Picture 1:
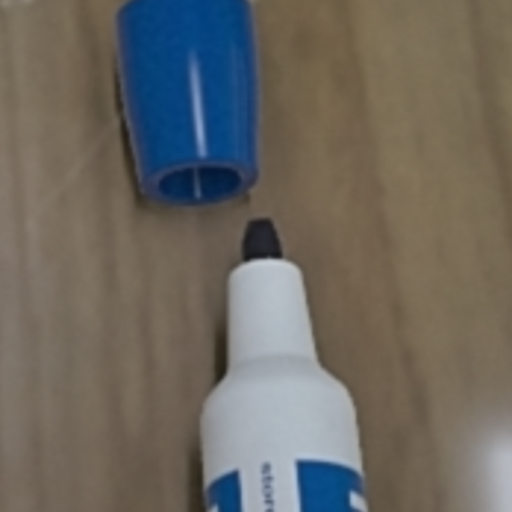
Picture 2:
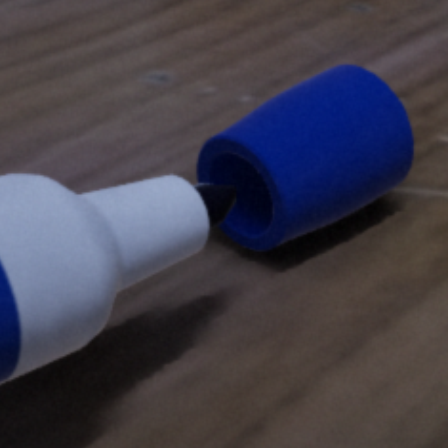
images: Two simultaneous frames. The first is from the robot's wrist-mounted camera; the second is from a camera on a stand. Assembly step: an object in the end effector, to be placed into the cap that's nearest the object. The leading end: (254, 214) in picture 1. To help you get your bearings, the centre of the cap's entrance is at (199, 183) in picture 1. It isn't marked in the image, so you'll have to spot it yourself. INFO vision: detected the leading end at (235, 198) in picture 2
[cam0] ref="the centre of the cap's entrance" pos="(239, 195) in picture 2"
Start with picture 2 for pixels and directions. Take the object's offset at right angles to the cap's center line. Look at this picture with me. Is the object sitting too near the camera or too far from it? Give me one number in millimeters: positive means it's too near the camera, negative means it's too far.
+8 mm
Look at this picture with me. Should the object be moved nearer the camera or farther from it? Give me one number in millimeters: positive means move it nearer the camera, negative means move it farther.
-8 mm
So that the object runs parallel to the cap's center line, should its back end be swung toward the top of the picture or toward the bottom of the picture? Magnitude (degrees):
6° down
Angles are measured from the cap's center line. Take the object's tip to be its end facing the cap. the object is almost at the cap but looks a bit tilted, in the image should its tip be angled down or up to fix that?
its tip should be angled up.
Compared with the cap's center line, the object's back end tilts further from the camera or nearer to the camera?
Nearer
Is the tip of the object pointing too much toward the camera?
No
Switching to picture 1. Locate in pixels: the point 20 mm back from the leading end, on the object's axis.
(267, 362)
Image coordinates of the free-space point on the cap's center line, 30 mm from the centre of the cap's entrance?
(220, 411)
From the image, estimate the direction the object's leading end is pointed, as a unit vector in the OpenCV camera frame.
[-0.06, -0.91, 0.41]
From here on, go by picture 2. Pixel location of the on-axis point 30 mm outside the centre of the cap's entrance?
(40, 301)
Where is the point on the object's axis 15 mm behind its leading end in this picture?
(133, 234)
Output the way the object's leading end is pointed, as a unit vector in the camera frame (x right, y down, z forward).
[0.59, -0.35, 0.73]
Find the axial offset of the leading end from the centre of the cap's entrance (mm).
7
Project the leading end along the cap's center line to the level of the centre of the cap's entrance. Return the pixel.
(277, 175)
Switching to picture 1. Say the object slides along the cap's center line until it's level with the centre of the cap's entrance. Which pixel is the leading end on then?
(249, 162)
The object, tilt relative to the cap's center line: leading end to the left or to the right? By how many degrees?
1° right
